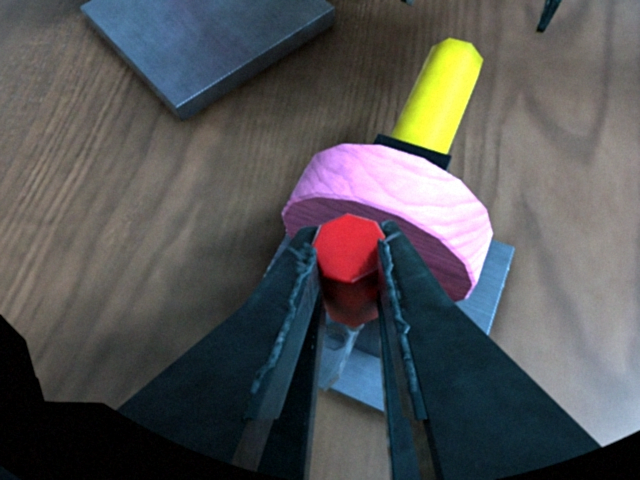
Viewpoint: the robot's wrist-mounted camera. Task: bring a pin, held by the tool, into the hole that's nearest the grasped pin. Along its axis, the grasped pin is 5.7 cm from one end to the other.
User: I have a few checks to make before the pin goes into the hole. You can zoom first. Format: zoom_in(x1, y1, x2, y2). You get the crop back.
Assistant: zoom_in(310, 270, 410, 370)
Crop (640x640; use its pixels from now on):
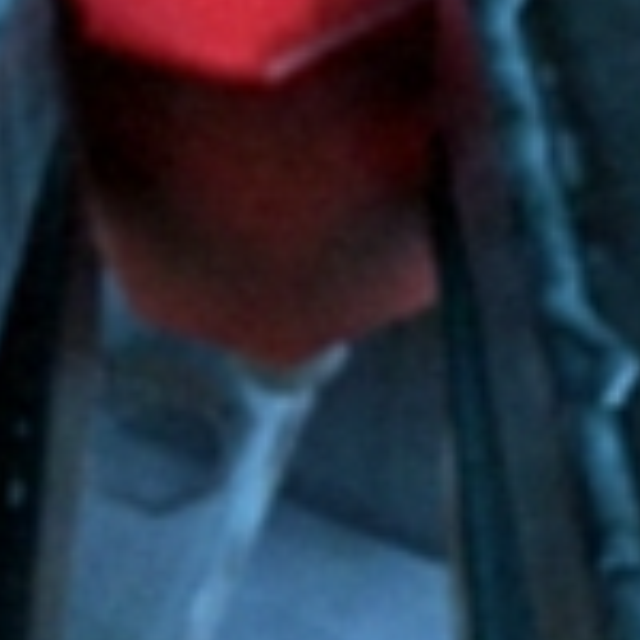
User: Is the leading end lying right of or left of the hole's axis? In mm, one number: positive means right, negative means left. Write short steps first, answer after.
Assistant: Leading end at (286, 372), hole at (157, 420)
Gap along the axis ≈ 6.5 mm
Pushed straight in, it lands at (286, 410)
Its miss has a component of 129.8 px right
Scale that way ≈ 20.35 px/mm
Offset = 129.8 / 20.35 = 6.4 mm
So: 6.4
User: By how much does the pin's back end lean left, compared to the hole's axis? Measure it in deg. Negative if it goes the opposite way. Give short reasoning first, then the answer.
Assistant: Leading end at (286, 372)
30 mm back along its center line: (272, 152)
If it were straight, that would be at (287, 148)
The difference has a component of 15.9 px left
At about 25.89 px/mm, that's 15.9 / 25.89 = 0.6 mm
Its back end leans asin(0.6 / 30) = 1° that way, so its leading end points right
So: 1
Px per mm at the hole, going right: 20.3
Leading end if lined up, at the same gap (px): (152, 382)
